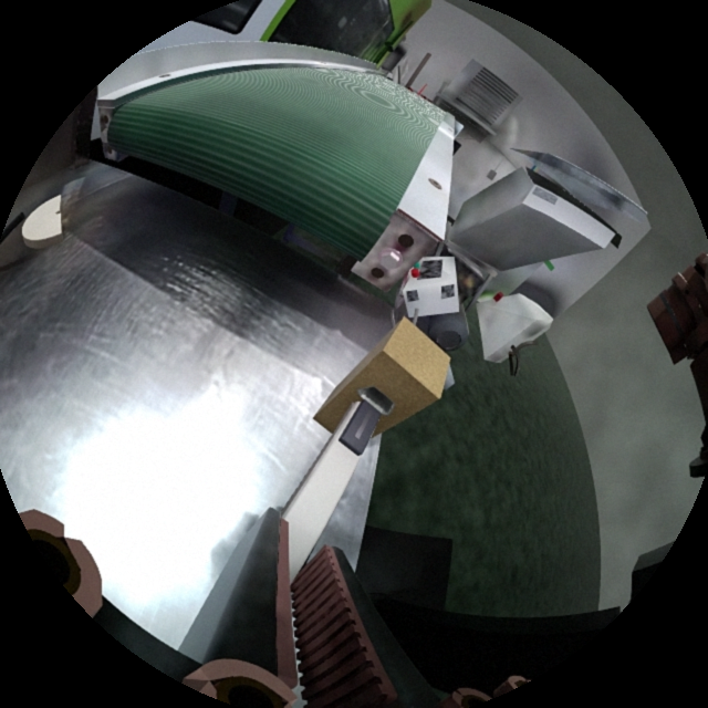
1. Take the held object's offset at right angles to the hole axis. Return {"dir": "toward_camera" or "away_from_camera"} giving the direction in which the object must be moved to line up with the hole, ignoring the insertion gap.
{"dir": "toward_camera"}
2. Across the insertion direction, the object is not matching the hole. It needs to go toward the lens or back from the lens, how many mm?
Toward the lens, 5 mm.
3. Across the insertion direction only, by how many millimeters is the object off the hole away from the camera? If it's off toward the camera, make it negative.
+5 mm
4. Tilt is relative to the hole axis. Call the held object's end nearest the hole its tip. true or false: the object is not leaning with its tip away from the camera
false
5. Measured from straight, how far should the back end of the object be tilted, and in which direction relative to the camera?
7°, away from the camera
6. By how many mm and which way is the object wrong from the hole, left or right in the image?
2 mm left
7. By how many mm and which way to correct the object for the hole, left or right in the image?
2 mm right
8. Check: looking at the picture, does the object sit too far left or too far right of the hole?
Too far left
